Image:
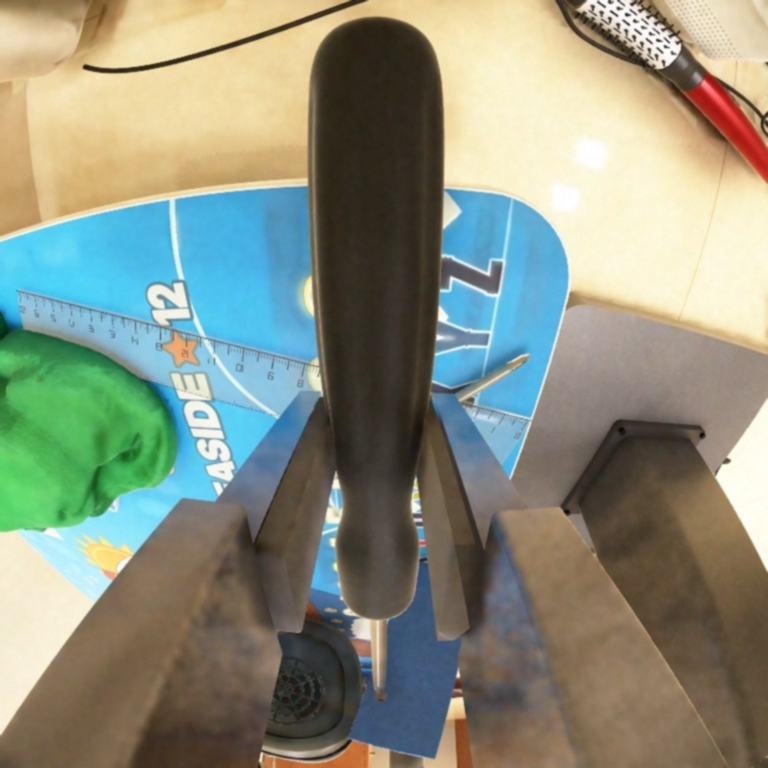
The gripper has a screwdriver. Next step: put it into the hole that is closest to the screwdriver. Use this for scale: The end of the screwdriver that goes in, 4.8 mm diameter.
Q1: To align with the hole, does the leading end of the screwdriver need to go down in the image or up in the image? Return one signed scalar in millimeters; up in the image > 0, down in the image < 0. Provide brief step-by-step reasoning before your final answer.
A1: Leading end at (379, 691), hole at (380, 695)
Gap along the axis ≈ 25.1 mm
Pushed straight in, it lands at (379, 698)
Its miss has a component of 3.2 px down in the image
Scale that way ≈ 1.99 px/mm
Offset = 3.2 / 1.99 = 1.6 mm
Final answer: +1.6

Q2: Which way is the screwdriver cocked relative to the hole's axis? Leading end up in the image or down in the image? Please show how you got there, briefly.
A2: Leading end at (379, 691)
50 mm back along its center line: (379, 636)
If it were straight, that would be at (380, 667)
The difference has a component of 32.2 px up in the image
At about 3.12 px/mm, that's 32.2 / 3.12 = 10.3 mm
Its rear end leans asin(10.3 / 50) = 12° that way, so its leading end points down in the image
Final answer: down

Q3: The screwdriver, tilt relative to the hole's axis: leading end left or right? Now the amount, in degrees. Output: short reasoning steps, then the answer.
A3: Leading end at (379, 691)
50 mm back along its center line: (379, 636)
If it were straight, that would be at (380, 667)
The difference has a component of 2.1 px left
At about 3.49 px/mm, that's 2.1 / 3.49 = 0.6 mm
Its rear end leans asin(0.6 / 50) = 1° that way, so its leading end points right
Final answer: right, 1°

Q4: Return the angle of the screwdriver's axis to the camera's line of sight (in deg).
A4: 20°

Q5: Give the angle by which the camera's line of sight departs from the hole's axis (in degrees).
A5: 8°

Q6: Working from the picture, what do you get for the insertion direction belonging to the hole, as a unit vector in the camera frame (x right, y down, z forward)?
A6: [-0.02, 0.81, 0.59]

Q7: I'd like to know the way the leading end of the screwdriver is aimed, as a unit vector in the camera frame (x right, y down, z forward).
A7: [0.00, 0.91, 0.41]

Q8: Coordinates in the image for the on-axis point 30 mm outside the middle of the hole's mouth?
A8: (381, 685)
